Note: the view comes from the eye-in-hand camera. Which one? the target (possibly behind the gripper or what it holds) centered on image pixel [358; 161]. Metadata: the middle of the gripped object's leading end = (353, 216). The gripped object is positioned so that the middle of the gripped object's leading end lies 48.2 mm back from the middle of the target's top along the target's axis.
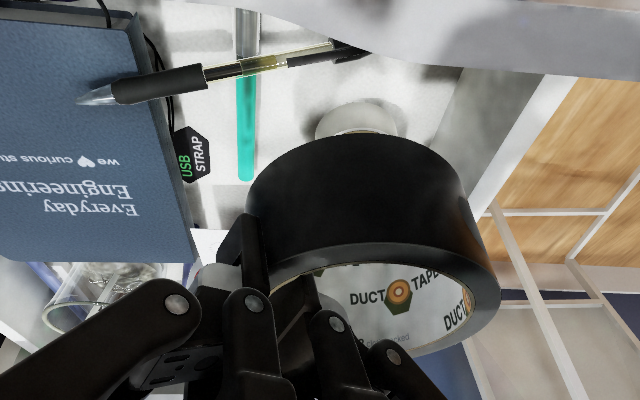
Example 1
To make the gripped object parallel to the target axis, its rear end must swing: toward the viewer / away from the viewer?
away
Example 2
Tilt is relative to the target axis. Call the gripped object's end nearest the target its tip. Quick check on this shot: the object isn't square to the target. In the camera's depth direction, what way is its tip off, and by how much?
Away from the camera, 2°
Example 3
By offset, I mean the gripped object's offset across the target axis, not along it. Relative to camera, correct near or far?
Far
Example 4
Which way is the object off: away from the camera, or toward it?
toward
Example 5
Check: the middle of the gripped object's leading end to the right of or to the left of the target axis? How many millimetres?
5.3 mm left
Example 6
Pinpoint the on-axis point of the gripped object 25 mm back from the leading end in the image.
(357, 263)
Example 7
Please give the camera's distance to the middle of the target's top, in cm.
21.5 cm
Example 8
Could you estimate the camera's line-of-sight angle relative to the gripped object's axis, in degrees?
52
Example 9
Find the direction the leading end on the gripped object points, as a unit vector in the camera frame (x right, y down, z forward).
[-0.01, -0.76, 0.65]
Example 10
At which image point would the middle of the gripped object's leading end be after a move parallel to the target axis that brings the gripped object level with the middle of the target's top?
(346, 143)
